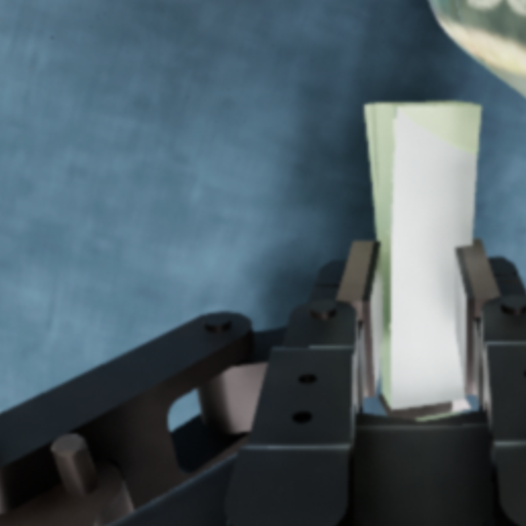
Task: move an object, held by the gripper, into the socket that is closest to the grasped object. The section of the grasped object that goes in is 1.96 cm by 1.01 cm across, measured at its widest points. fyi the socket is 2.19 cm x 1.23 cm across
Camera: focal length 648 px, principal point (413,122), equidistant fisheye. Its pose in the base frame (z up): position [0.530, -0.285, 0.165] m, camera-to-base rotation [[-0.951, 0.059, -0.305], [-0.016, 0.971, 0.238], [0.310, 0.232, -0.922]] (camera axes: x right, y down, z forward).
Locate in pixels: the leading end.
(423,397)

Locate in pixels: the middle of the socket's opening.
(423,401)

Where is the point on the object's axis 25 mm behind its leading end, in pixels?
(424,309)

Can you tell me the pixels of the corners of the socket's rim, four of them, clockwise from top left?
(377,394), (454,381), (471,408), (389,423)

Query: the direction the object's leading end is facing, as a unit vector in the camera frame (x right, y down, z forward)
[-0.01, 0.99, 0.12]

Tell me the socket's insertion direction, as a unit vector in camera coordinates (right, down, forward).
[-0.02, 0.97, 0.24]

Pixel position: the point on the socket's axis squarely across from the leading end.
(423,391)

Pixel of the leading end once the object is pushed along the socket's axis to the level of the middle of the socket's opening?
(422,407)

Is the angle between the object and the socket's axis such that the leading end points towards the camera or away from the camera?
towards

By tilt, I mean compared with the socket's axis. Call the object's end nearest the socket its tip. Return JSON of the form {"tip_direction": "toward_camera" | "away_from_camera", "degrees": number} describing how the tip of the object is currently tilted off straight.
{"tip_direction": "toward_camera", "degrees": 7}

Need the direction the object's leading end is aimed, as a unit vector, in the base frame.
[0.03, 0.99, 0.12]

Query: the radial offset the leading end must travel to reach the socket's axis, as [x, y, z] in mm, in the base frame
[-1.0, 0.0, -2.1]

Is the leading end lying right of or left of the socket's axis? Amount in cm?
0.02 cm left

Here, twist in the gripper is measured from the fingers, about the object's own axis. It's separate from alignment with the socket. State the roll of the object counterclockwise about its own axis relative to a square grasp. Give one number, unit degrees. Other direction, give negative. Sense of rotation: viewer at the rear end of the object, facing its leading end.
15

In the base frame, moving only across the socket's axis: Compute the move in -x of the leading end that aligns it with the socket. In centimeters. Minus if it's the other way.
0.10

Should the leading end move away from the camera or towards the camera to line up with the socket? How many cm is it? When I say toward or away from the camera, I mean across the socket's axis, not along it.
0.23 cm away

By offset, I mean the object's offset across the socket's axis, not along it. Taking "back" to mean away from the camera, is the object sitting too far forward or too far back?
too far forward

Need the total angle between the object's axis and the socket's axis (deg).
7
